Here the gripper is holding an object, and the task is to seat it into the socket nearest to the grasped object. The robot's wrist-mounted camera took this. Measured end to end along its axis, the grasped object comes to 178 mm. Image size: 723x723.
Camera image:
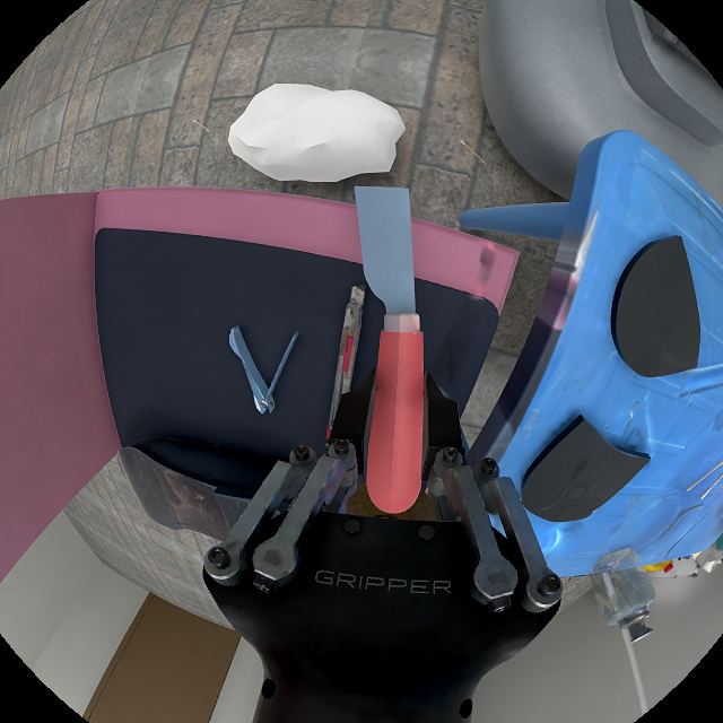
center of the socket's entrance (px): [391, 519]
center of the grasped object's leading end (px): [392, 507]
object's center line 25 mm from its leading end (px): [393, 473]
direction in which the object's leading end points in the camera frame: [0.01, 0.98, 0.20]
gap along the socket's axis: 15.2 mm
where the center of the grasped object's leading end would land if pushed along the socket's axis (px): [387, 522]
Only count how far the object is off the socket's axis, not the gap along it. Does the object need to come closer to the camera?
No.
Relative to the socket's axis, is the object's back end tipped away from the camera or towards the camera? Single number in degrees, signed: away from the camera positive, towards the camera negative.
10
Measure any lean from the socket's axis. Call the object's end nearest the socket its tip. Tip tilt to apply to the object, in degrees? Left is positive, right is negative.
+10°
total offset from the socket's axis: 3.3 mm
